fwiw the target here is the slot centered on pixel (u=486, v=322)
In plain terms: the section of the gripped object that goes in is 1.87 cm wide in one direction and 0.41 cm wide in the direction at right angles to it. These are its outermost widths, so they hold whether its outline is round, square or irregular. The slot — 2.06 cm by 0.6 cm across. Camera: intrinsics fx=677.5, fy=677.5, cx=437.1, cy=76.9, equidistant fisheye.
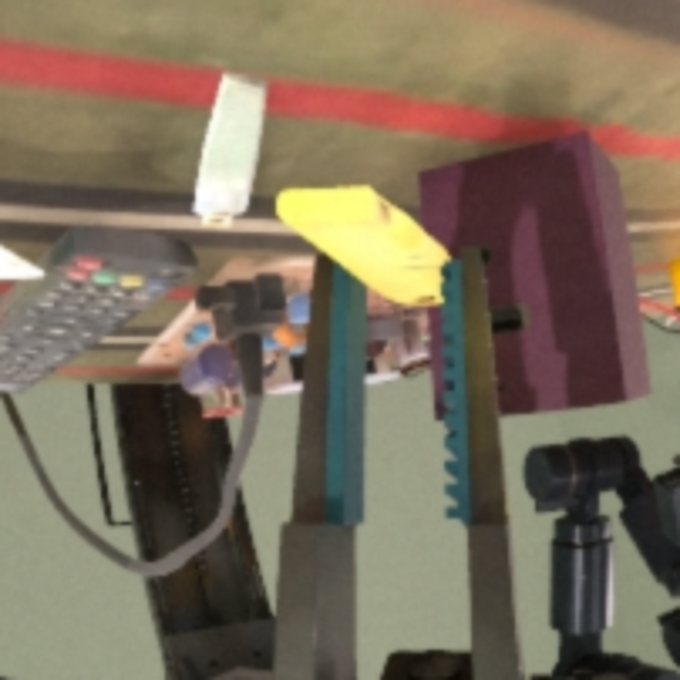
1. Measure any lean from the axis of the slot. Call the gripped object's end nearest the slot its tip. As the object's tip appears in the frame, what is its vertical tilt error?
Tip tilted down

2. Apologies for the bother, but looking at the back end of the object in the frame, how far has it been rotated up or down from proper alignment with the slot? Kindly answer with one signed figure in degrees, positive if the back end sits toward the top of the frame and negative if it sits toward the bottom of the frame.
+5°

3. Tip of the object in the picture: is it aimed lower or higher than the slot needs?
lower

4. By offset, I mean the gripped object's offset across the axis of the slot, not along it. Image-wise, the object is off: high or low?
High

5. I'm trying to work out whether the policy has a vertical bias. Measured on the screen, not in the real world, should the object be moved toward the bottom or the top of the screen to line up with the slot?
Bottom

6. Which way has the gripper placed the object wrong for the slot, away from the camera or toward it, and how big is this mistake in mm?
Away from the camera, 7.0 mm.

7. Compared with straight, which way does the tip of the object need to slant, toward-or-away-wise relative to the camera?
Toward the camera

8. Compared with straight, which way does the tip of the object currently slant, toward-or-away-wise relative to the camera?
Away from the camera
